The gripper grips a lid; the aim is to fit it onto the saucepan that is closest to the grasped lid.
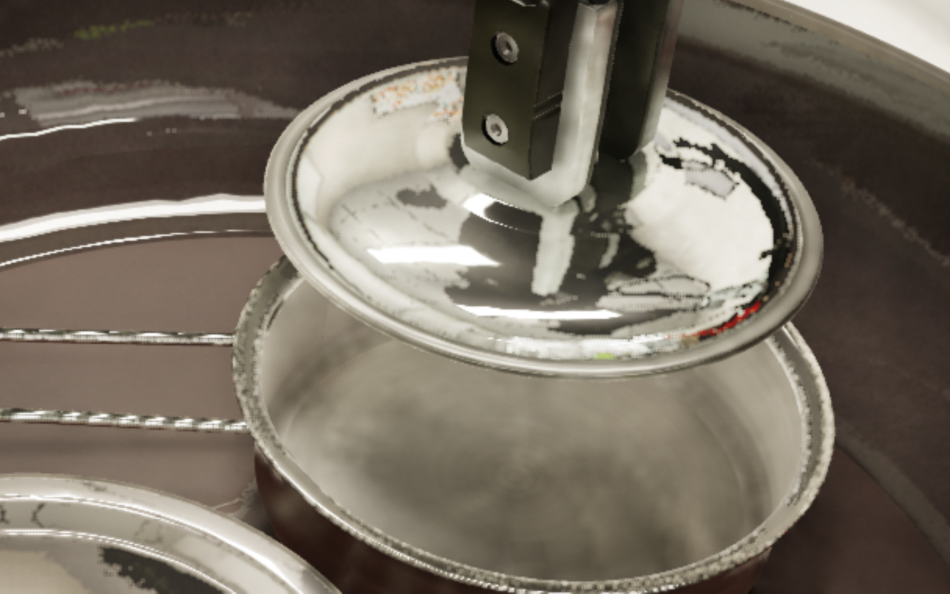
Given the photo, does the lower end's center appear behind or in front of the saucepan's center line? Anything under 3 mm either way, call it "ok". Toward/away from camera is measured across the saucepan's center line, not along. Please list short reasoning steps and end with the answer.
Lower end at (543, 209), saucepan at (536, 369)
Gap along the axis ≈ 13.3 mm
Pushed straight on, it lands at (532, 271)
Its miss has a component of 95.8 px away from the viewer
Scale that way ≈ 3.67 px/mm
Offset = 95.8 / 3.67 = 26.1 mm
Final answer: Behind

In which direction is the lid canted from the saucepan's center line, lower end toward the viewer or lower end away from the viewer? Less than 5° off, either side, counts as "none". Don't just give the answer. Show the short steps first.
If it were straight, the lid would be seen about 55° from end-on
It's seen about 56° from end-on
Its upper end leans 56 - 55 = 1° away from the viewer, so its lower end points toward the viewer
Final answer: none

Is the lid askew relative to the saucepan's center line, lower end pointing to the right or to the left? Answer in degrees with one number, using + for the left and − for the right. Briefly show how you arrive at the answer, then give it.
Lower end at (543, 209)
10 mm back along its center line: (551, 160)
If it were straight, that would be at (553, 160)
The difference has a component of 1.8 px to the left
At about 6.0 px/mm, that's 1.8 / 6.0 = 0.3 mm
Its upper end leans asin(0.3 / 10) = 2° that way, so its lower end points to the right
Final answer: -2

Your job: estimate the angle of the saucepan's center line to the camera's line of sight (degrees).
50

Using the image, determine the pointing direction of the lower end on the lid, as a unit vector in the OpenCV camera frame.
[-0.10, 0.80, 0.59]

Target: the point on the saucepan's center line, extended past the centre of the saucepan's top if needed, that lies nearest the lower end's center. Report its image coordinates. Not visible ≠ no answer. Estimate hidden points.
(548, 306)
